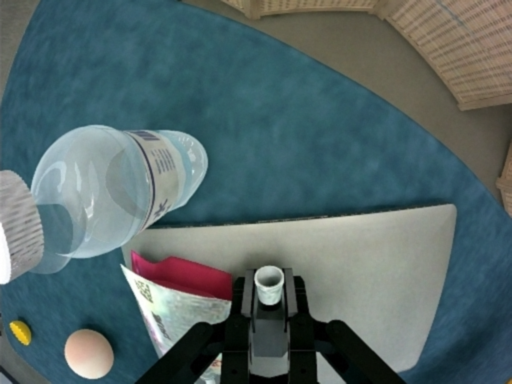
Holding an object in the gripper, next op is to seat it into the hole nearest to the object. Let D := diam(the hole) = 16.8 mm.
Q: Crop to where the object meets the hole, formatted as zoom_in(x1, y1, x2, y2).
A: zoom_in(210, 260, 310, 360)
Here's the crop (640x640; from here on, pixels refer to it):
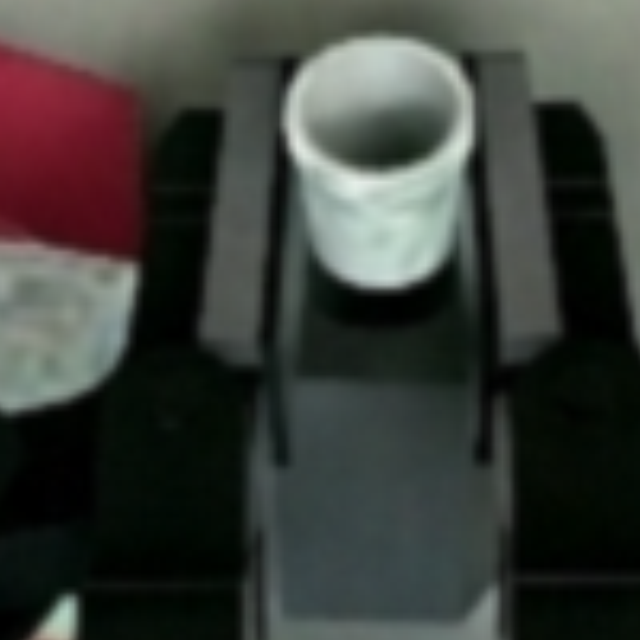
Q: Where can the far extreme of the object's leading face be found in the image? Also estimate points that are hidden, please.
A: (382, 176)
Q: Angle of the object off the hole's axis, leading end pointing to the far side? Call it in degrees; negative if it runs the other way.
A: 22
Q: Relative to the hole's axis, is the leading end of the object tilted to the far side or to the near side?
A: Far side
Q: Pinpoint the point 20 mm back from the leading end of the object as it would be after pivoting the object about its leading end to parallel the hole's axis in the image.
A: (381, 65)
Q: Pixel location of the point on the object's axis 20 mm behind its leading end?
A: (379, 118)
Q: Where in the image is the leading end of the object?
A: (383, 234)
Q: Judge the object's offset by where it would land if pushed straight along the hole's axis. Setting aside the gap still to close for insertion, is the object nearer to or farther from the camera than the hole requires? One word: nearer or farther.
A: nearer
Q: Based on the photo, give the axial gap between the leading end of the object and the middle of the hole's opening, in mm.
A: 10.2 mm
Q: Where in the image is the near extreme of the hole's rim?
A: (381, 330)
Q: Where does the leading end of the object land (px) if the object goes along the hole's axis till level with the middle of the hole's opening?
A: (383, 312)
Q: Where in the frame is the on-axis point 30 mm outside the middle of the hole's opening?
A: (378, 41)
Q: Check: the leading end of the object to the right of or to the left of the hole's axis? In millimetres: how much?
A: Right, 0.3 mm
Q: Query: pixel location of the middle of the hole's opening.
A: (380, 282)
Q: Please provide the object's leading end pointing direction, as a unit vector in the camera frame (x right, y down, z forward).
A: [0.06, 0.83, 0.55]
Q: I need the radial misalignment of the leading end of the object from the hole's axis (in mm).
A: 5.4 mm
